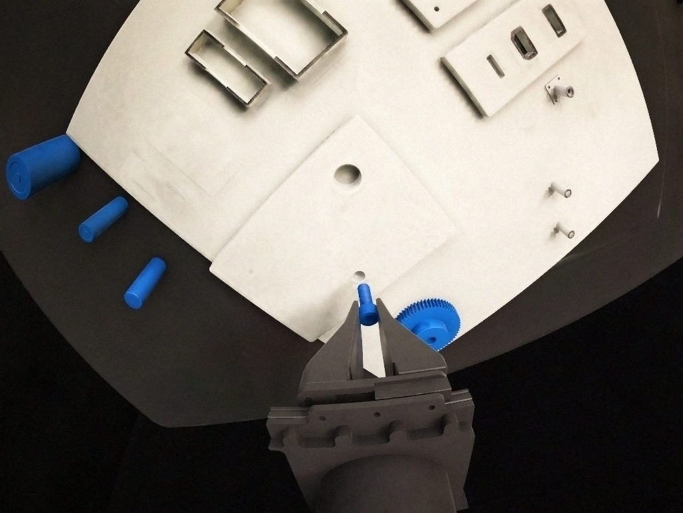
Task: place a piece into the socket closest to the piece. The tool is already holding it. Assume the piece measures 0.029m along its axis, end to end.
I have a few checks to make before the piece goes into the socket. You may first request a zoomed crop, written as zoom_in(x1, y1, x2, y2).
zoom_in(300, 240, 400, 340)
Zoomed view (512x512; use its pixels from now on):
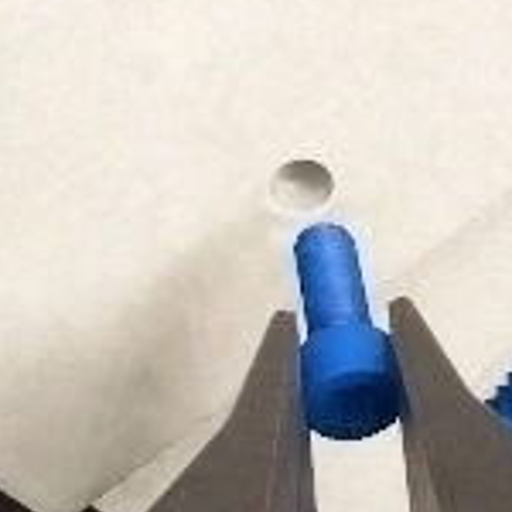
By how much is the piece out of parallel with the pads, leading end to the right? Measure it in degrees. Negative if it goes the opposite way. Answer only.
-4
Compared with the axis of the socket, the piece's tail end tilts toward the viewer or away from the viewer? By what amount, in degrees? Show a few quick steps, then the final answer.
If it were straight, the piece would be seen about 37° from end-on
It's seen about 43° from end-on
Its tail end leans 43 - 37 = 6° away from the viewer, so its leading end points toward the viewer
Answer: Away, 6°
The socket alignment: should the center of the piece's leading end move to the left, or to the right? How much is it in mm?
Left, 1.8 mm
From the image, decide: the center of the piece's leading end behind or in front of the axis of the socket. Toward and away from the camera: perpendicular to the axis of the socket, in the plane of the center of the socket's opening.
In front
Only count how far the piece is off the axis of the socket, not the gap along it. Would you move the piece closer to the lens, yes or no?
No
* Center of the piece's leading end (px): (324, 245)
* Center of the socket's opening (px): (301, 186)
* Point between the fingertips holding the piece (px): (351, 346)
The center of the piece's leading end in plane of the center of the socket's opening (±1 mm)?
No
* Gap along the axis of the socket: 18.6 mm
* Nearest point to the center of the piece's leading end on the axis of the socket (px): (314, 267)
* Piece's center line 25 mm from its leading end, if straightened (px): (345, 372)
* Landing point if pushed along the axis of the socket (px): (311, 165)
